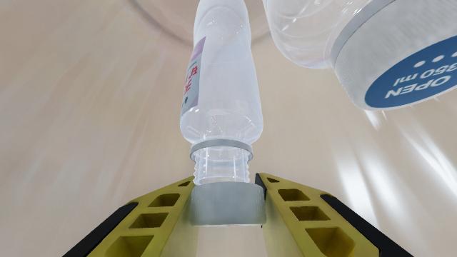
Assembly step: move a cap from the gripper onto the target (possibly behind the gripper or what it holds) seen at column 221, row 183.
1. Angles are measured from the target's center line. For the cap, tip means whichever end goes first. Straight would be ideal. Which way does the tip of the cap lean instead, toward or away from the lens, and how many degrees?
Away from the lens, 3°
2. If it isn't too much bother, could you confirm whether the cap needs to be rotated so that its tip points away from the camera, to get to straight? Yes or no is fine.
No
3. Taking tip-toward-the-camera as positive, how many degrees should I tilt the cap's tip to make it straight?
3 degrees
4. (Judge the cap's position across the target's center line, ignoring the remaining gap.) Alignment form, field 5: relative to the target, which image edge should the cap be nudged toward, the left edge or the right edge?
Left edge
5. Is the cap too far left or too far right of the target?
right
